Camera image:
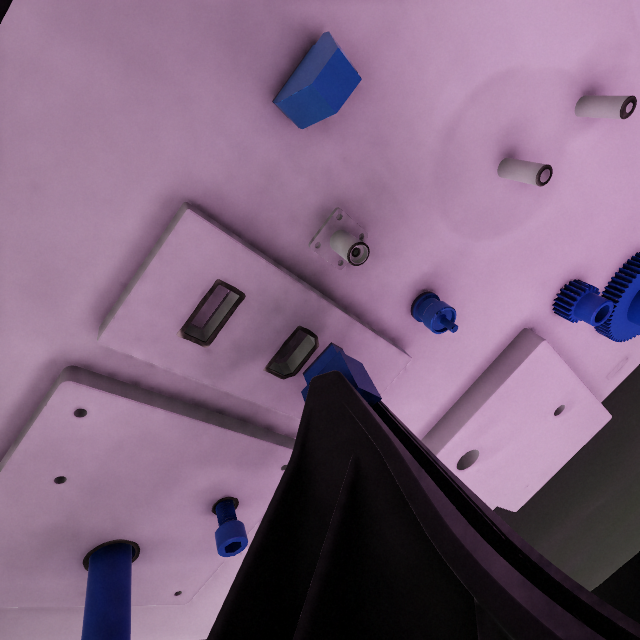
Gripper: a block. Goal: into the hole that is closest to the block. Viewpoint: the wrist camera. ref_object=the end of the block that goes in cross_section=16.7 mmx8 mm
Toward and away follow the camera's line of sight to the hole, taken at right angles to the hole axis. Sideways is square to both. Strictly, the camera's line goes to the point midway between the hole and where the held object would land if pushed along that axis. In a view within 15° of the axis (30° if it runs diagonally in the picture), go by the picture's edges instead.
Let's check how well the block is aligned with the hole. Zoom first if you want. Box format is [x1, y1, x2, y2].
[220, 270, 370, 420]
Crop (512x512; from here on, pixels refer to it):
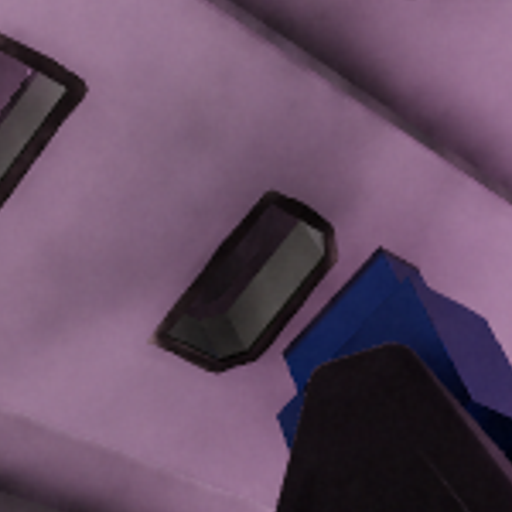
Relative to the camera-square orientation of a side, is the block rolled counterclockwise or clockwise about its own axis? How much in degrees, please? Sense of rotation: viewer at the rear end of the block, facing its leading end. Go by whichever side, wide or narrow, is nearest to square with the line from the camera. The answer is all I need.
Counterclockwise, 29.4 degrees
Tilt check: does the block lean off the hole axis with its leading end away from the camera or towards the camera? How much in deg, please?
Towards, 2.6 degrees
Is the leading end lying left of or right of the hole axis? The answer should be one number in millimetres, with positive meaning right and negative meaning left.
8.1
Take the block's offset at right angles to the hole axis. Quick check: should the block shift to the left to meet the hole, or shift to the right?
It should shift to the left.
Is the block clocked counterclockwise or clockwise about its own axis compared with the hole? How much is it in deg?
Counterclockwise, 1.5 degrees
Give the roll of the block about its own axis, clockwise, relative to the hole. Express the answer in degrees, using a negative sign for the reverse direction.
-1.5
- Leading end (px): (355, 312)
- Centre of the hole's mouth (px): (253, 288)
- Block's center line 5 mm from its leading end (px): (369, 343)
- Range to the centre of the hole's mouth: 14.8 cm
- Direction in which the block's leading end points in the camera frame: [-0.29, -0.57, 0.77]
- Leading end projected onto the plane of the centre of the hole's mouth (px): (323, 267)
